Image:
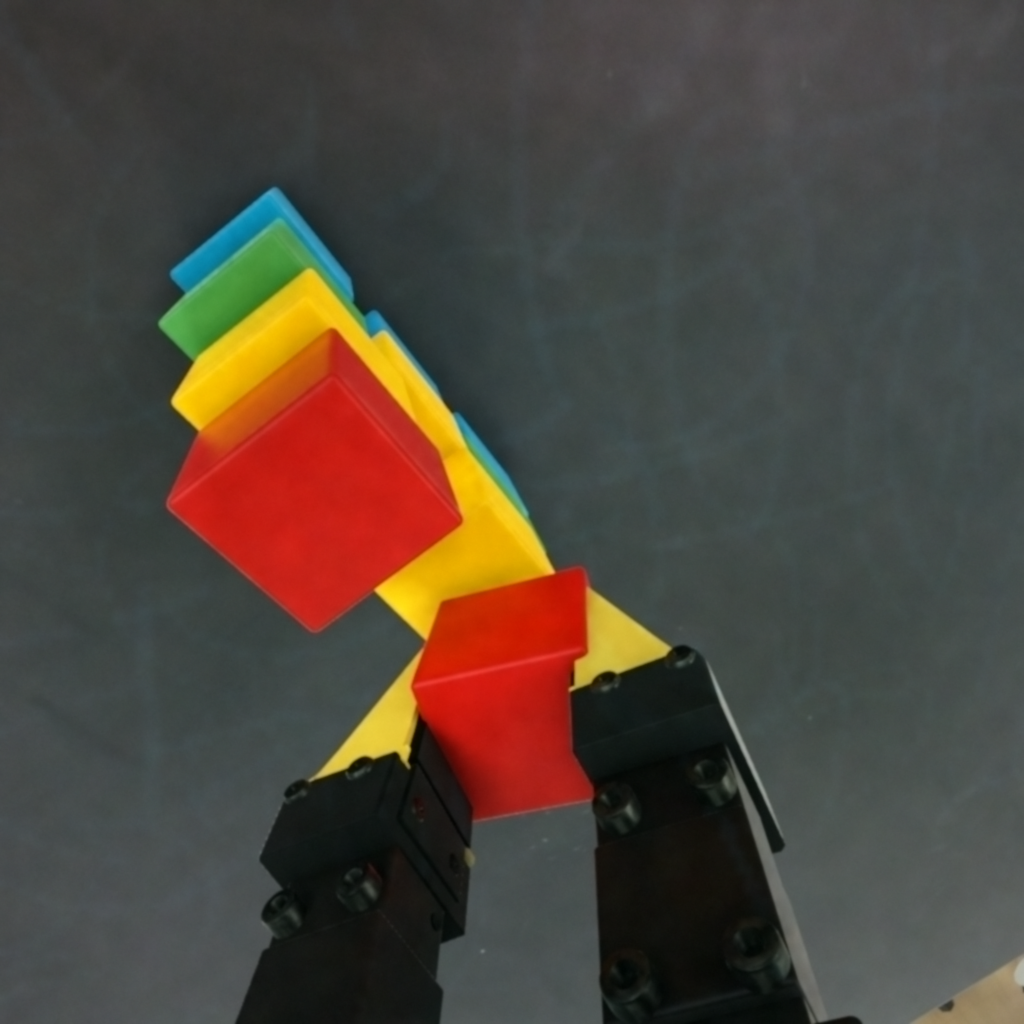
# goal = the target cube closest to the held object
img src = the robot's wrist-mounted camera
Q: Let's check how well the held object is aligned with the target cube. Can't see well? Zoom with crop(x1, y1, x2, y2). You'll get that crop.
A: crop(240, 370, 730, 860)
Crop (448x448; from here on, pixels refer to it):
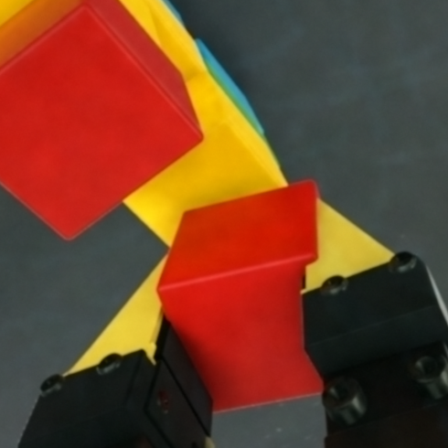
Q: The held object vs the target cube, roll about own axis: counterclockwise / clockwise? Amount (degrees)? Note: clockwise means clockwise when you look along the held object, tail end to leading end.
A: clockwise, 17°
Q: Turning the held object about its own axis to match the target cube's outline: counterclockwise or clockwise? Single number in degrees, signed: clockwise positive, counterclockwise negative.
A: -17
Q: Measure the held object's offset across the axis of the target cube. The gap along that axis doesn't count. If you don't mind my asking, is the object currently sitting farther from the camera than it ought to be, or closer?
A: farther
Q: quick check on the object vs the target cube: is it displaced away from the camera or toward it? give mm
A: away from the camera, 10.5 mm
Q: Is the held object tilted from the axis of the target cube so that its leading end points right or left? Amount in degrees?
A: right, 15°
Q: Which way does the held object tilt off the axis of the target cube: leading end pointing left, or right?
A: right
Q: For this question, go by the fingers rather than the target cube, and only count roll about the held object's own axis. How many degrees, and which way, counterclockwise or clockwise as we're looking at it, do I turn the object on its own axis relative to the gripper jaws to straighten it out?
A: 8 degrees counterclockwise
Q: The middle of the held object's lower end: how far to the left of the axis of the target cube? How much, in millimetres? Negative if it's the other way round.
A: -7.7
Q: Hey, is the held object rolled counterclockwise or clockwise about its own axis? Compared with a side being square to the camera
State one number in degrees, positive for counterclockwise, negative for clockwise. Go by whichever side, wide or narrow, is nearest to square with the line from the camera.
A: 22
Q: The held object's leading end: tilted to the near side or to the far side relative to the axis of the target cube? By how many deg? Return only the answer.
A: far side, 11°
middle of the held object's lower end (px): [266, 252]
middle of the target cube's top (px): [211, 201]
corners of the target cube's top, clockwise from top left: [116, 197], [227, 117], [299, 204], [197, 276]
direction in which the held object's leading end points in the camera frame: [0.08, -0.36, 0.93]
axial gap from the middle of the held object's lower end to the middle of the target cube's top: 10.9 mm
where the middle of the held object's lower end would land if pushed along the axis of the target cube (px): [255, 224]
